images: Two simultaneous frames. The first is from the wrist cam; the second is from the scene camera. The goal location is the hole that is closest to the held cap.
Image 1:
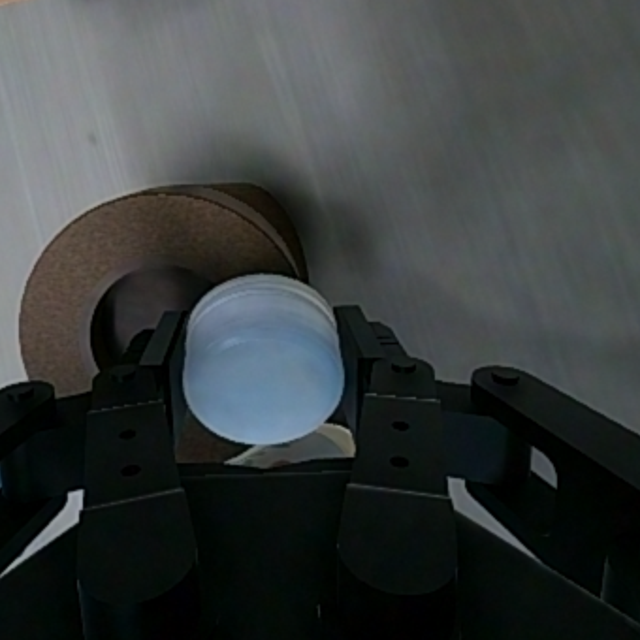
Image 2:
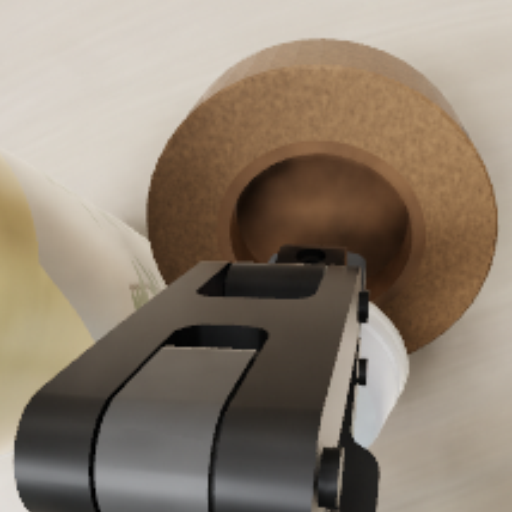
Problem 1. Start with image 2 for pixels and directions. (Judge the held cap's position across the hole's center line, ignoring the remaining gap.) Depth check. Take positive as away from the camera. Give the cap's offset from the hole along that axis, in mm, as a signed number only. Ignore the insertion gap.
+27.8

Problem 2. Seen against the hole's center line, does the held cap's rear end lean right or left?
Left

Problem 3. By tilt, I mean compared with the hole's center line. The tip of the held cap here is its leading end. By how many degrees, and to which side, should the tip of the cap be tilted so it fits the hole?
19° to the left
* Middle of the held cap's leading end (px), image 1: (262,337)
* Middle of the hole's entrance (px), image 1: (165,338)
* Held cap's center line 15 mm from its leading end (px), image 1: (263,375)
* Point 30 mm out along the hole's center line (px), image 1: (144,379)
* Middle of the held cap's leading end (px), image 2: (330,351)
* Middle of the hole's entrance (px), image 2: (320,238)
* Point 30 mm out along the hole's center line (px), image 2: (315,308)
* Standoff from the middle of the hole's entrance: 8.4 mm
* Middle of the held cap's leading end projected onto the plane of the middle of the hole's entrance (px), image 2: (331,331)
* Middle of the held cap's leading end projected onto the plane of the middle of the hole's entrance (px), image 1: (261,328)

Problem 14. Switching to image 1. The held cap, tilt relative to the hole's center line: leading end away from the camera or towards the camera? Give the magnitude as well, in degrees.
19° towards
